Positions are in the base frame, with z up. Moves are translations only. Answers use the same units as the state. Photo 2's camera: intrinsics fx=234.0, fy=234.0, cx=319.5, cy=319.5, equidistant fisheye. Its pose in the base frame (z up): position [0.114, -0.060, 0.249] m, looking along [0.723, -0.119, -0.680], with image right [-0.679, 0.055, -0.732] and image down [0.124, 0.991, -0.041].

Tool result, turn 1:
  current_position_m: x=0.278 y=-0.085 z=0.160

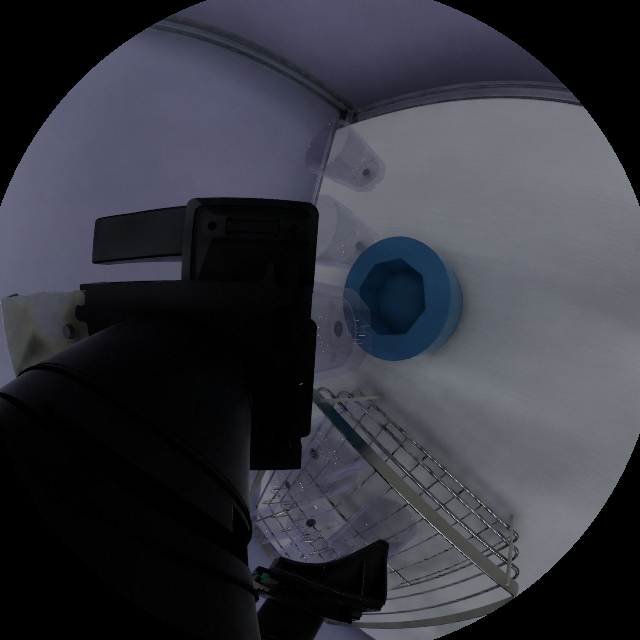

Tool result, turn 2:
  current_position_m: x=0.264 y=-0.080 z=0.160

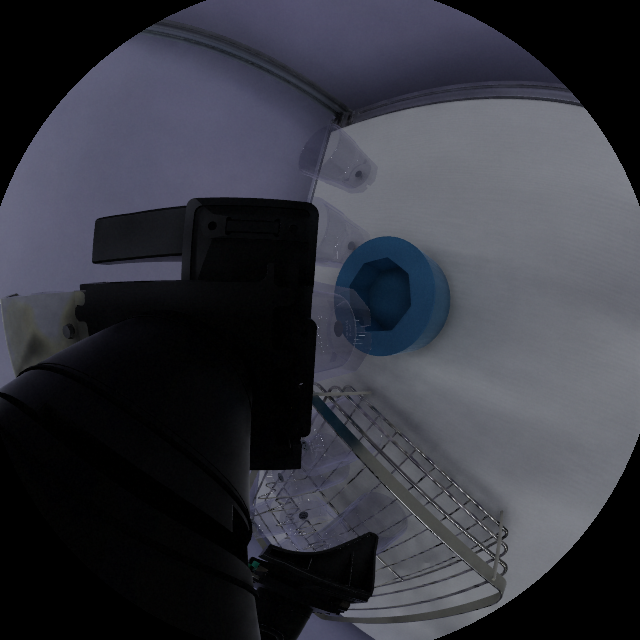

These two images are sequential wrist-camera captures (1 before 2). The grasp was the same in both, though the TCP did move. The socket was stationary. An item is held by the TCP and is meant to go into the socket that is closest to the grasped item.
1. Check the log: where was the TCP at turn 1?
x=0.278 y=-0.085 z=0.160
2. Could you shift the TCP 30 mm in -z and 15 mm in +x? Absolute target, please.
x=0.279 y=-0.080 z=0.130
